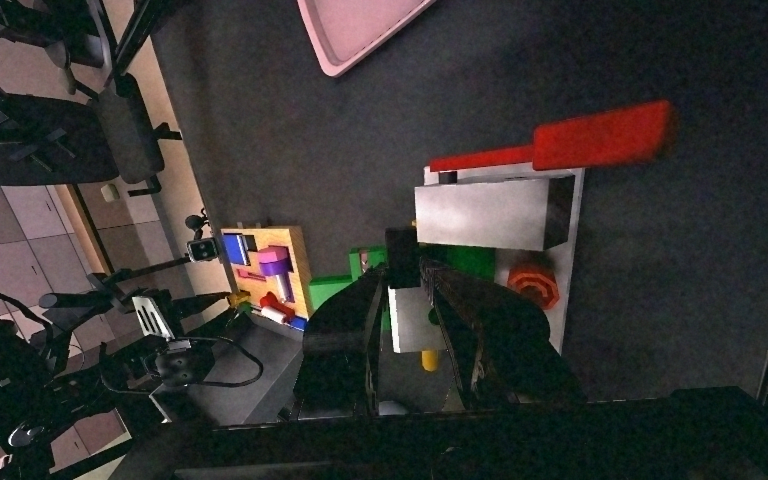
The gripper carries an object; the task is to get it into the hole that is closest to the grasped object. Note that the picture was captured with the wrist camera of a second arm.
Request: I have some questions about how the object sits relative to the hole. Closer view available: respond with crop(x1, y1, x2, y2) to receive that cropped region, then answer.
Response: crop(190, 250, 290, 350)
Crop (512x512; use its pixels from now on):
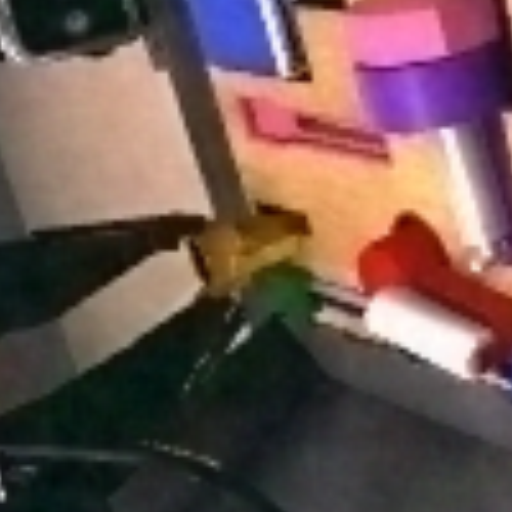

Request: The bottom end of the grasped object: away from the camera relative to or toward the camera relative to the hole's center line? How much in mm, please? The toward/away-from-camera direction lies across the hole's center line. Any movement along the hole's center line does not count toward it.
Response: Hard to tell from this view: somewhere between 9.0 mm toward and 10.0 mm away. I'd look again from closer, or from another side.

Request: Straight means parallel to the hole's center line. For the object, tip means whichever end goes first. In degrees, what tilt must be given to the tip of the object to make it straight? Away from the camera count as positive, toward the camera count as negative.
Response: +8°

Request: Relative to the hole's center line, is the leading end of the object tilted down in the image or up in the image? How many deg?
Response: down, 2°

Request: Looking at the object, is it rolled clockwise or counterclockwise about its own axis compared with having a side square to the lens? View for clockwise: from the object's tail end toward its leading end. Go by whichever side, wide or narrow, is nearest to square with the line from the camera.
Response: clockwise

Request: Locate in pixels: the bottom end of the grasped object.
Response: (281, 230)

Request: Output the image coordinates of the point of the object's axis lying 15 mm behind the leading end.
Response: (239, 248)

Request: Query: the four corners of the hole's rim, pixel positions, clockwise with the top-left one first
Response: (254, 200), (305, 215), (312, 237), (260, 222)

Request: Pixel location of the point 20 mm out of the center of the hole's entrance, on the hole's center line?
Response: (229, 242)

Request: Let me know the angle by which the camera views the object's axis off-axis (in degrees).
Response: 76°

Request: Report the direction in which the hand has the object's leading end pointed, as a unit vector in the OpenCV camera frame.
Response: [0.63, -0.27, 0.73]

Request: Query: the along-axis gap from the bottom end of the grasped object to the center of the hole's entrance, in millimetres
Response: 4.0 mm

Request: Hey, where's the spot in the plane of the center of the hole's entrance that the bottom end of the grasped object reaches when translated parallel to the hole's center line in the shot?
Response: (292, 226)

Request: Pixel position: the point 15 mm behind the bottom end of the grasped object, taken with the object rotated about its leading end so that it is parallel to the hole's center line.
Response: (241, 249)
